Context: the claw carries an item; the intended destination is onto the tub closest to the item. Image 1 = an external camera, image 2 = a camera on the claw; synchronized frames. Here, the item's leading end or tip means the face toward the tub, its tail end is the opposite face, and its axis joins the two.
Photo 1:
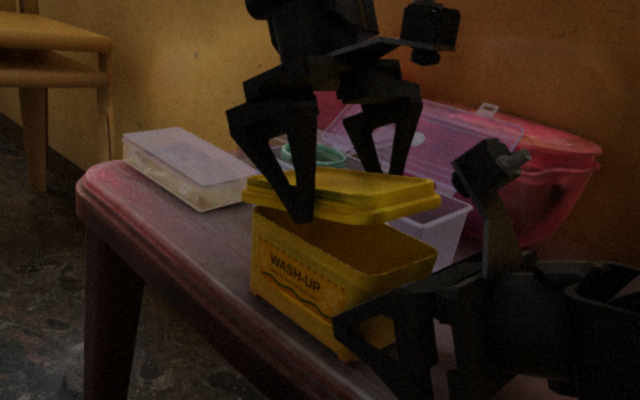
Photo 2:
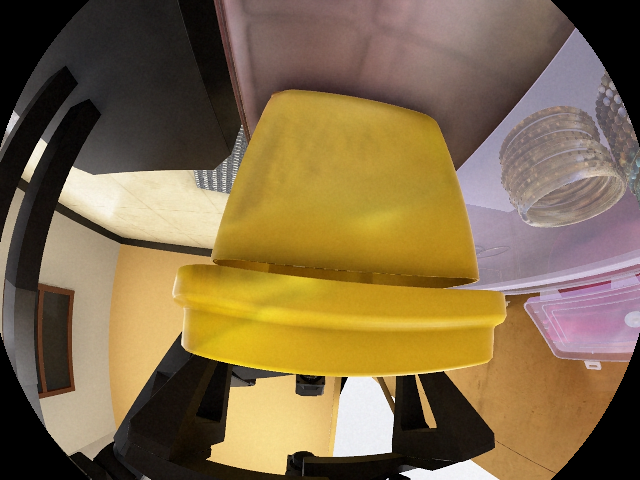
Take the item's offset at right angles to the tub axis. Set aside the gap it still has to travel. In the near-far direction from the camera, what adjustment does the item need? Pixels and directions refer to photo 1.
Move it nearer the camera.
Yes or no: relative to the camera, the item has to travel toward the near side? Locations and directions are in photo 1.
Yes
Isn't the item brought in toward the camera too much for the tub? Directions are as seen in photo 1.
No
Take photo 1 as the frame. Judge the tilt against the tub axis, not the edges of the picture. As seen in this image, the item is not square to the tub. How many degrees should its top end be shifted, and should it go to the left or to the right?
11 degrees, to the right
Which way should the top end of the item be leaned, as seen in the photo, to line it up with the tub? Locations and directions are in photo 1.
Right
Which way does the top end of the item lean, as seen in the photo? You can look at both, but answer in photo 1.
Left
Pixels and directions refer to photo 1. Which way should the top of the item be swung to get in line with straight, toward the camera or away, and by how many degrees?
Toward the camera, 7°
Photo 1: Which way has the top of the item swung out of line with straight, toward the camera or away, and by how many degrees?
Away from the camera, 7°
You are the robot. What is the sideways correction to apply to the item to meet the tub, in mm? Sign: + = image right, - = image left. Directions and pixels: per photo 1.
+8 mm
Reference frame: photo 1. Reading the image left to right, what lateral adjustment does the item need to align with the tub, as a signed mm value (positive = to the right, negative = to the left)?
+8 mm
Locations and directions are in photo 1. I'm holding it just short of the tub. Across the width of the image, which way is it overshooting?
To the left.
